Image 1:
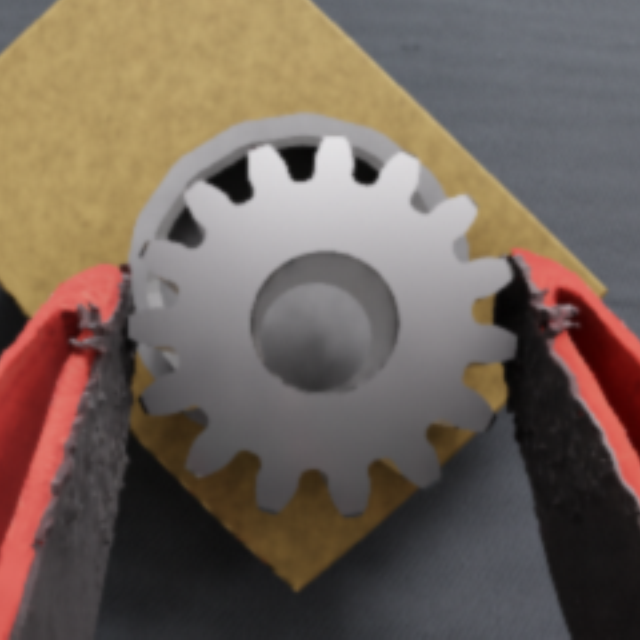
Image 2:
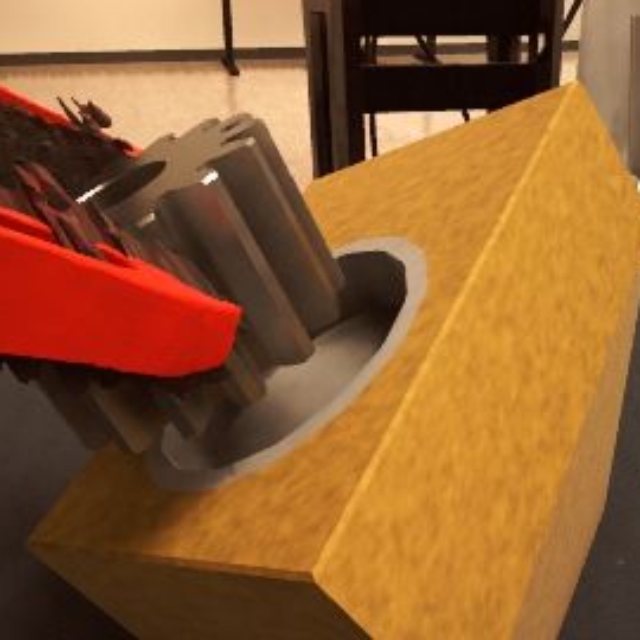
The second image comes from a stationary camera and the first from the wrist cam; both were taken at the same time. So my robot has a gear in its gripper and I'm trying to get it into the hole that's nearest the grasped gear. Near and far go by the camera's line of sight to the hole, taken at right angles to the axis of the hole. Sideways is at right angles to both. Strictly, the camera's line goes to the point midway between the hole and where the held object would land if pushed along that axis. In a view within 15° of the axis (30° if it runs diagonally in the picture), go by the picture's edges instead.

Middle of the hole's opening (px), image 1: (298, 285)
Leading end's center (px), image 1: (315, 337)
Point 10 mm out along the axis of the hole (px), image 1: (297, 289)
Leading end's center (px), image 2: (211, 348)
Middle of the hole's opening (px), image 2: (280, 350)
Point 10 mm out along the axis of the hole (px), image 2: (238, 301)
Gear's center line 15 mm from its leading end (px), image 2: (155, 260)
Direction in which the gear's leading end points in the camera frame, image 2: [0.41, 0.80, 0.44]
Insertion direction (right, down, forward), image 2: [0.55, 0.72, 0.42]
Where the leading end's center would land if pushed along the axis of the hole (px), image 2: (245, 385)
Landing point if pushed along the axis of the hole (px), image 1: (314, 331)
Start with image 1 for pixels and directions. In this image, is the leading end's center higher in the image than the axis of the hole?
No
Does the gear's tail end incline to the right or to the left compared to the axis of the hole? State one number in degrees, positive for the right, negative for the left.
1.2
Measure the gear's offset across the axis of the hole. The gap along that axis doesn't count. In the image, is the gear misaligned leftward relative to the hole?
No
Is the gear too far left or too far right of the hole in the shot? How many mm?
Right, 2 mm
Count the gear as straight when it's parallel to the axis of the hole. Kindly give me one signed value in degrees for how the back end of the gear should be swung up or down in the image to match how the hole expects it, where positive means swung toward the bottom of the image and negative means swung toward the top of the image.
+9.8°
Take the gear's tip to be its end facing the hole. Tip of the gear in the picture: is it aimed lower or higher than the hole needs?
lower
